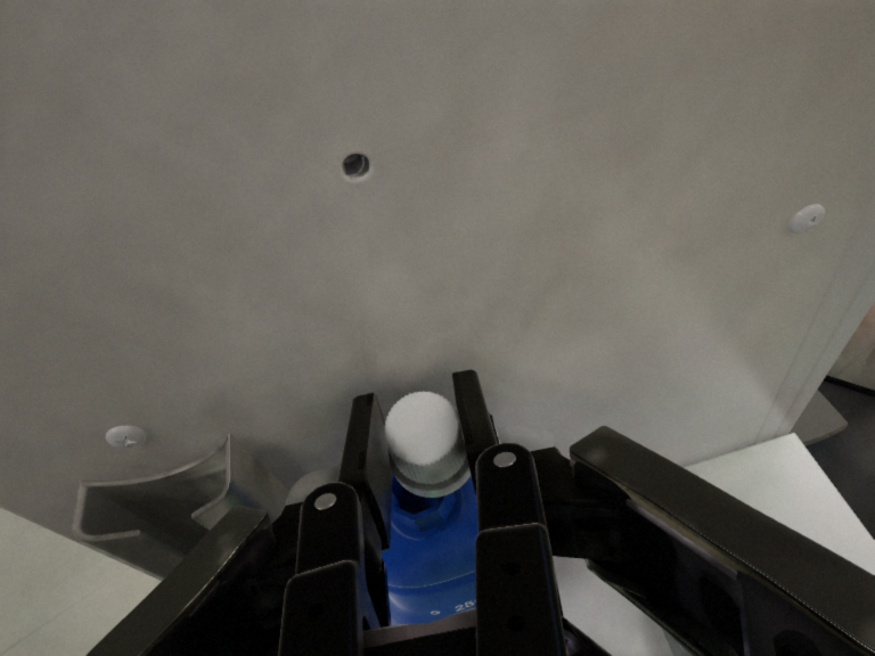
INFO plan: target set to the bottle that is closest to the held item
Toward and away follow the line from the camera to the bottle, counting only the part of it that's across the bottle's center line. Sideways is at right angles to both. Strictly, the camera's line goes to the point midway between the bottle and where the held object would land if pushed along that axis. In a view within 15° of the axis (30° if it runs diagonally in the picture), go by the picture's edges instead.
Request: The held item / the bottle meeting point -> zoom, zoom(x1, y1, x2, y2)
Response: zoom(350, 380, 530, 560)
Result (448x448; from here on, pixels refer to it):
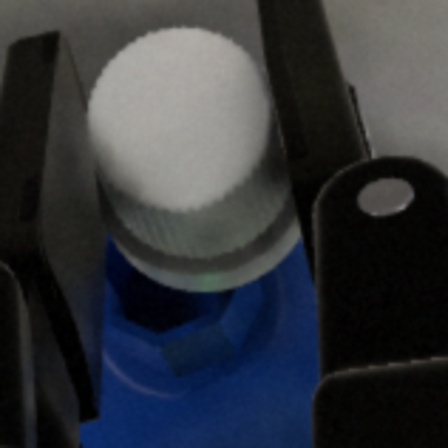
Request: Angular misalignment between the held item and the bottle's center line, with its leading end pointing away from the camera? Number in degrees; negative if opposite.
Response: 9
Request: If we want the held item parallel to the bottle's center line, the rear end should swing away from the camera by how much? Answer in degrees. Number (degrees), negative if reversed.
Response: 9
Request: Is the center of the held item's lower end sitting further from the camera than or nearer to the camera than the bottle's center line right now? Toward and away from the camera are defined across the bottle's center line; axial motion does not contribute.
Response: Further
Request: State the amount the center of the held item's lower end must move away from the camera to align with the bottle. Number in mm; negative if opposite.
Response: -1.2
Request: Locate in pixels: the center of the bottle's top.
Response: (166, 263)
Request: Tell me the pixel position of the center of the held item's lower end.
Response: (206, 181)
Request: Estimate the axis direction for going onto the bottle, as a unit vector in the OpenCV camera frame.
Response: [0.19, 0.60, 0.78]
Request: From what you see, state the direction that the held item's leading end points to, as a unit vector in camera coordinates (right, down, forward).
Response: [0.13, 0.48, 0.87]
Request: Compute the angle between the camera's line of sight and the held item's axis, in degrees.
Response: 19 degrees
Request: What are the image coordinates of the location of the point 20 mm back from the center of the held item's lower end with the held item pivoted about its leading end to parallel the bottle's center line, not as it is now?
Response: (168, 98)
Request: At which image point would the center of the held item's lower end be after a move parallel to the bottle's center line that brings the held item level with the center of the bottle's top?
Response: (224, 221)
